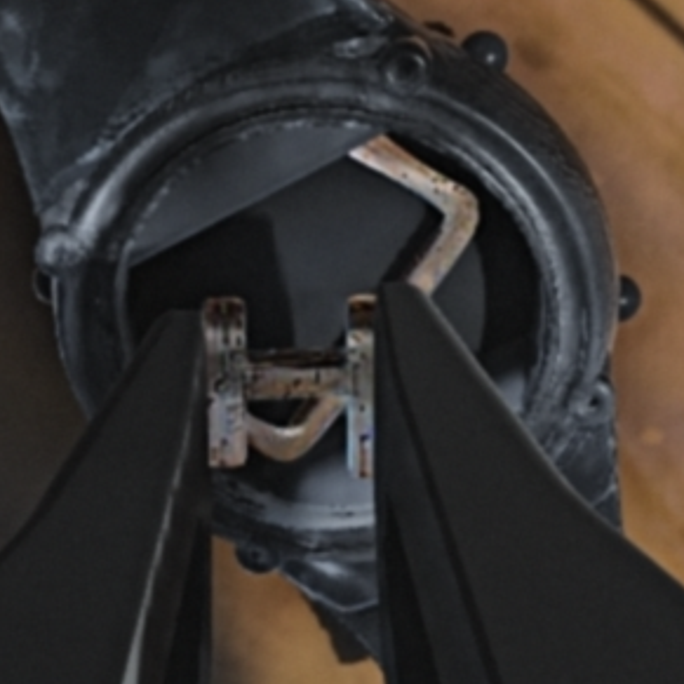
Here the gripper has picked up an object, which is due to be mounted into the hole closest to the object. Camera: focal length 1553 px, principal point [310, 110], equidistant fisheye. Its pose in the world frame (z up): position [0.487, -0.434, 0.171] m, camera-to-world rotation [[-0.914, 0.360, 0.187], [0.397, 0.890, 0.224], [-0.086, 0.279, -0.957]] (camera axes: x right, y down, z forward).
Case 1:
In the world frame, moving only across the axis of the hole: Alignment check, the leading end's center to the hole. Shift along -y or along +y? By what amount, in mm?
+y, 0.9 mm
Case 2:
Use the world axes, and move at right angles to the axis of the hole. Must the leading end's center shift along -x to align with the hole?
Yes
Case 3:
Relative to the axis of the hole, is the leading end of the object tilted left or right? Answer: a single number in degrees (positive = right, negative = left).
-5
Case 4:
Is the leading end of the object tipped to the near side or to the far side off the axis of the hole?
Far side
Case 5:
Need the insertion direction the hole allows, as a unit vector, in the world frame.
[0.00, 0.00, -1.00]
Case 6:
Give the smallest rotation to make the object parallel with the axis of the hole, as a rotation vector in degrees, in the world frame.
[-1, 7, 0]
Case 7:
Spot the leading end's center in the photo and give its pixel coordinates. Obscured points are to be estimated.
[296, 379]
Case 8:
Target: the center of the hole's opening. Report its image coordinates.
[326, 332]
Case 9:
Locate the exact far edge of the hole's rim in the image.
[288, 517]
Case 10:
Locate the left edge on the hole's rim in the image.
[110, 288]
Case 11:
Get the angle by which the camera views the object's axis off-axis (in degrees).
22°
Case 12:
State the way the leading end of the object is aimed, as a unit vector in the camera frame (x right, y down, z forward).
[-0.01, -0.22, 0.98]
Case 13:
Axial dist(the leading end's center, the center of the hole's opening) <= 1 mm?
No
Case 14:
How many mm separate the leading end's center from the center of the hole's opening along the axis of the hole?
9.5 mm
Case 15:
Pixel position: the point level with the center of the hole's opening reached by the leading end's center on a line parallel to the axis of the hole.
[307, 328]
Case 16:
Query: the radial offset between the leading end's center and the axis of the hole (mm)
1.6 mm
